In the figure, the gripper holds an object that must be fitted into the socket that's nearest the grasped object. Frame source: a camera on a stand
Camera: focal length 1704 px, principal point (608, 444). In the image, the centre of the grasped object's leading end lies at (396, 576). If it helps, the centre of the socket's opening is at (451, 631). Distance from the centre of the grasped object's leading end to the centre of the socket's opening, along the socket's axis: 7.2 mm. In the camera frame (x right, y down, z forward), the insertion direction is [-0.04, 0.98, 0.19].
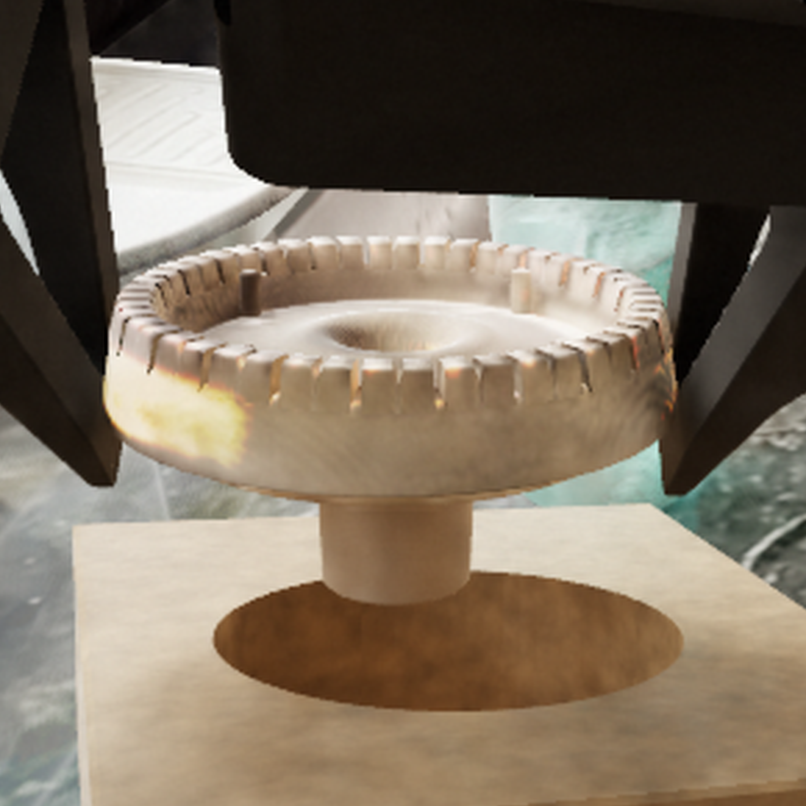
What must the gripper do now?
Tilt the object's back end 8 degrees away from the camera, pivoting on its leading end. Shift the object 7 mm right. Then guide it straight in.

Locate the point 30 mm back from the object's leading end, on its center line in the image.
(395, 353)

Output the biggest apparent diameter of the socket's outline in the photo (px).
471 px

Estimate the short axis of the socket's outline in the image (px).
142 px

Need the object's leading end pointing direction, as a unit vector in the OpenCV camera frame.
[-0.04, 0.95, 0.32]

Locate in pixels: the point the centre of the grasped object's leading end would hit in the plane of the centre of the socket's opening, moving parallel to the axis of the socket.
(395, 630)

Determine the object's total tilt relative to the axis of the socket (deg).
8 degrees
